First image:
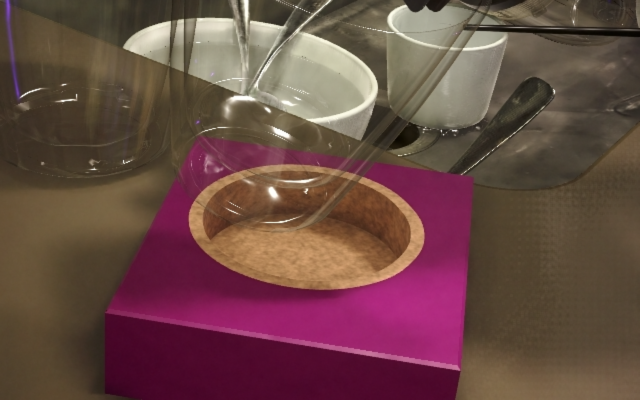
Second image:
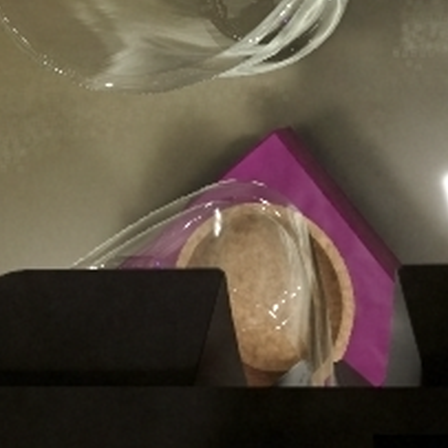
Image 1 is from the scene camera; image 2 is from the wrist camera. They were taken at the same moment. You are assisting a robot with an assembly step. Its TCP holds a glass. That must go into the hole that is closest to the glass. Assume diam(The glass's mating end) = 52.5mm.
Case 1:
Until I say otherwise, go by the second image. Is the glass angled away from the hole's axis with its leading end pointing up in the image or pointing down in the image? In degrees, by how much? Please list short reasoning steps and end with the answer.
Leading end at [244, 242]
10 mm back along its center line: [236, 259]
If it were straight, that would be at [234, 249]
The difference has a component of 9.7 px down in the image
At about 3.32 px/mm, that's 9.7 / 3.32 = 2.9 mm
Its back end leans asin(2.9 / 10) = 17° that way, so its leading end points up in the image
=> up, 17 deg
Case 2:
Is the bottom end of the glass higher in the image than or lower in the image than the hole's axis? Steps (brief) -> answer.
Leading end at [244, 242], hole at [259, 300]
Gap along the axis ≈ 5.8 mm
Pushed straight in, it lands at [249, 238]
Its miss has a component of 60.7 px up in the image
Scale that way ≈ 3.12 px/mm
Offset = 60.7 / 3.12 = 19.5 mm
=> higher
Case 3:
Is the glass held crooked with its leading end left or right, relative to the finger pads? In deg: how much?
right, 7 deg
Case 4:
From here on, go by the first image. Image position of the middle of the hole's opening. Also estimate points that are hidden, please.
[307, 222]
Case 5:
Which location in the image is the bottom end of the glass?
[251, 176]
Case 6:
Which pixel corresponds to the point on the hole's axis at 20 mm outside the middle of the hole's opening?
[313, 156]
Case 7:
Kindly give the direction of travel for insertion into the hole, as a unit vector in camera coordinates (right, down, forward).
[-0.09, 0.86, 0.50]
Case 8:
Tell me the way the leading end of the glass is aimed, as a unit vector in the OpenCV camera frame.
[-0.32, 0.71, 0.63]
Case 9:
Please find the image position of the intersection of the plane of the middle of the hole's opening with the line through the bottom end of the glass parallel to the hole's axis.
[250, 194]
